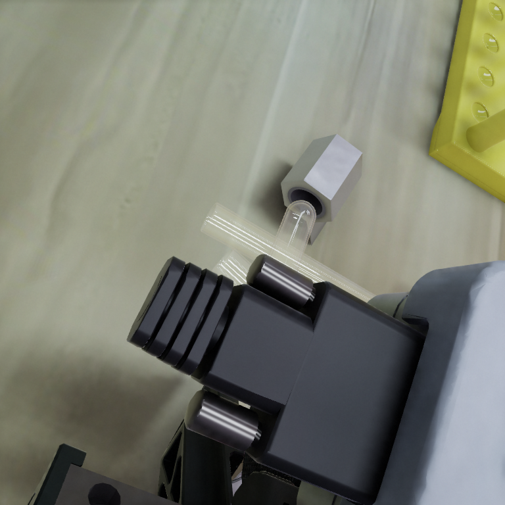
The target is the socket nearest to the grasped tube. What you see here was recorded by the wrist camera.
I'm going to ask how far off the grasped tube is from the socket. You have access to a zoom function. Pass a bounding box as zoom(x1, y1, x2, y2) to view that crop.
zoom(260, 170, 370, 280)
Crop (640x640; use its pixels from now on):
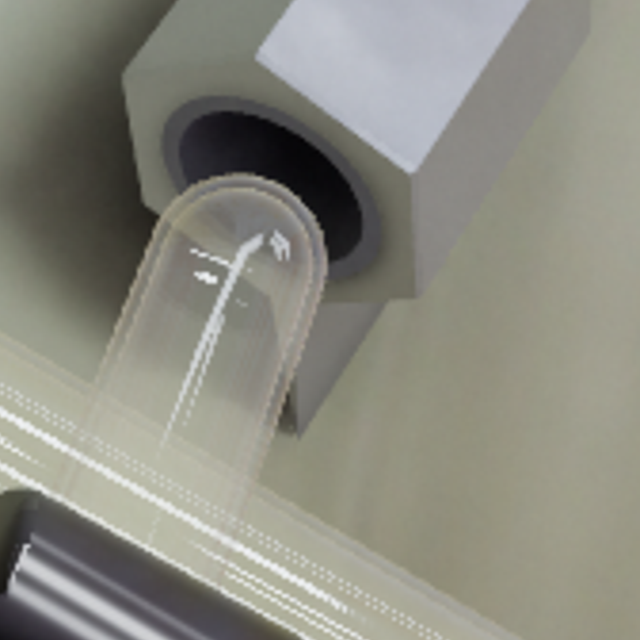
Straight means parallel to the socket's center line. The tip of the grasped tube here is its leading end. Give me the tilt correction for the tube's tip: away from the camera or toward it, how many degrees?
Away from the camera, 3°
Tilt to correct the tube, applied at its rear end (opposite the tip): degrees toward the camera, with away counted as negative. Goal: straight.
3°
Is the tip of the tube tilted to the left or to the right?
The tip is tilted to the left.
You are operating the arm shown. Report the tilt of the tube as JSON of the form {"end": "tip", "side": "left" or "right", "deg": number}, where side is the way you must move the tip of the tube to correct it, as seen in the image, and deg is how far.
{"end": "tip", "side": "right", "deg": 13}
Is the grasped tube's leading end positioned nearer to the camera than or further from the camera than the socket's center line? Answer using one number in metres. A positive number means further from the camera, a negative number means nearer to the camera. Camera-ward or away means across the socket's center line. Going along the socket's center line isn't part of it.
-0.001
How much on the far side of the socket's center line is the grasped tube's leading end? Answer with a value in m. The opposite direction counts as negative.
-0.001
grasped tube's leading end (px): (263, 191)
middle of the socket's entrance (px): (269, 189)
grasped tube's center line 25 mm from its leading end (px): (160, 470)
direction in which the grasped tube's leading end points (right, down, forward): [0.35, -0.86, 0.38]
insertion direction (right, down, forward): [0.53, -0.74, 0.42]
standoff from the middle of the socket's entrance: 0.001 m
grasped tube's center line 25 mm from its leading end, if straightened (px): (100, 427)
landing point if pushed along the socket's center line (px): (270, 181)
